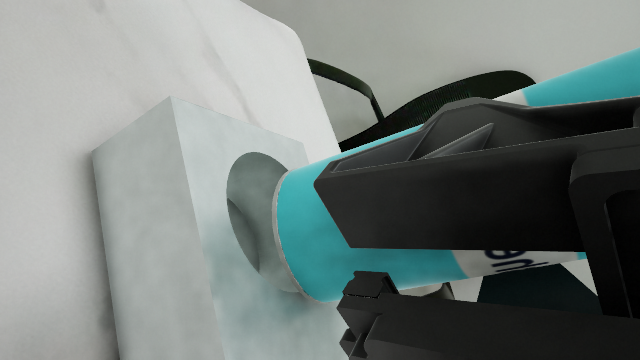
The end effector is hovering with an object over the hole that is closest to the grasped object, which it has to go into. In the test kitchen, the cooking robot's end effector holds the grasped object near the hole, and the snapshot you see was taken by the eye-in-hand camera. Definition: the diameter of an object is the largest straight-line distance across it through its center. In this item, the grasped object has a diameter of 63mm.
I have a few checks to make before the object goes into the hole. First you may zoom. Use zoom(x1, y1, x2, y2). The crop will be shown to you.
zoom(170, 50, 480, 360)
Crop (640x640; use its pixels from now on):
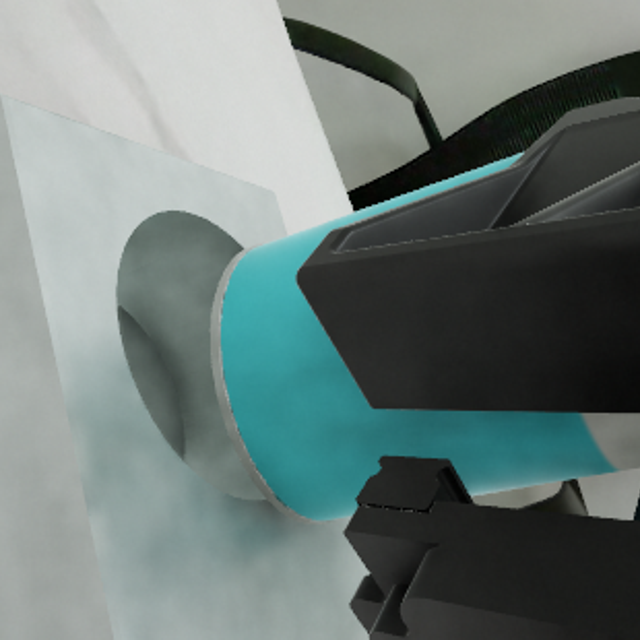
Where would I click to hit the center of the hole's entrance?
(226, 348)
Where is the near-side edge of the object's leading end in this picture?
(221, 415)
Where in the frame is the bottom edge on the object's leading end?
(337, 515)
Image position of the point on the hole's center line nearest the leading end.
(240, 342)
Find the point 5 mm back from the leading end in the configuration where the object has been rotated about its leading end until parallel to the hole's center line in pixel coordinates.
(314, 372)
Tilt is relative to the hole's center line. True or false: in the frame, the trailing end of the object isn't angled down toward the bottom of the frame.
False
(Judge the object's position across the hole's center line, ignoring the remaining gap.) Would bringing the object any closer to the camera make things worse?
No
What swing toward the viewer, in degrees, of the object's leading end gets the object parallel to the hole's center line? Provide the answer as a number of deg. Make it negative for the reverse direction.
1
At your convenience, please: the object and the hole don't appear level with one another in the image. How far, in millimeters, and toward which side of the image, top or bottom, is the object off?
Toward the bottom, 12.0 mm
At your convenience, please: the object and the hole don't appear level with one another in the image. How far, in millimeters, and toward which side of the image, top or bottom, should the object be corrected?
Toward the top, 12.0 mm
